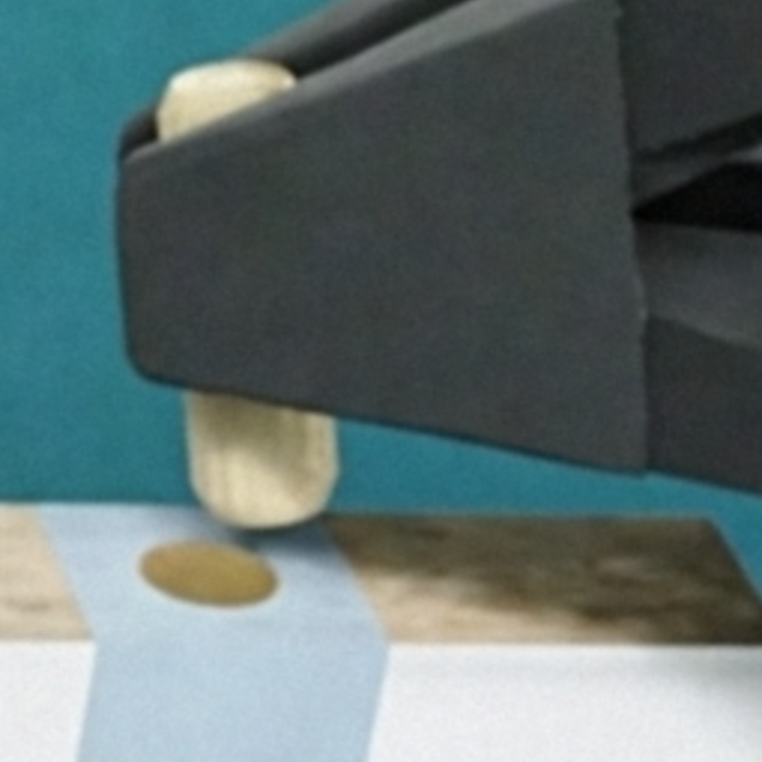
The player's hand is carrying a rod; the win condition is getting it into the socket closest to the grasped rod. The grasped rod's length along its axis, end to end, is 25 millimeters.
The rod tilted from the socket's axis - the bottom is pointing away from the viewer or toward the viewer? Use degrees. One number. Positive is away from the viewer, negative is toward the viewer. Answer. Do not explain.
-6
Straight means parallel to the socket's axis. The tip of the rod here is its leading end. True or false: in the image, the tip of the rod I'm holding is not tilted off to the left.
True
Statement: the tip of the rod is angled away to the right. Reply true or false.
true
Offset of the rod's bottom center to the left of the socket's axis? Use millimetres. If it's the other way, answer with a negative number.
-3
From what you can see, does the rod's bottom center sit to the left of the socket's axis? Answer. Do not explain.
No
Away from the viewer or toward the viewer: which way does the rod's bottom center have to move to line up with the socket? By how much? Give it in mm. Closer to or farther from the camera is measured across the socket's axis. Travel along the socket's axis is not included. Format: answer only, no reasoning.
Toward, 4 mm
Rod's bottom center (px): (267, 505)
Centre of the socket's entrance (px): (208, 575)
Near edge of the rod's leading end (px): (262, 529)
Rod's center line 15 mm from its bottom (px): (244, 250)
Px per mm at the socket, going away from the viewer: 8.1
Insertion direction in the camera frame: [-0.13, 0.87, 0.47]
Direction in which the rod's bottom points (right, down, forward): [0.08, 0.93, 0.36]
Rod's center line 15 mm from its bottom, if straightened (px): (303, 263)
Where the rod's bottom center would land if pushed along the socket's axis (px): (260, 551)
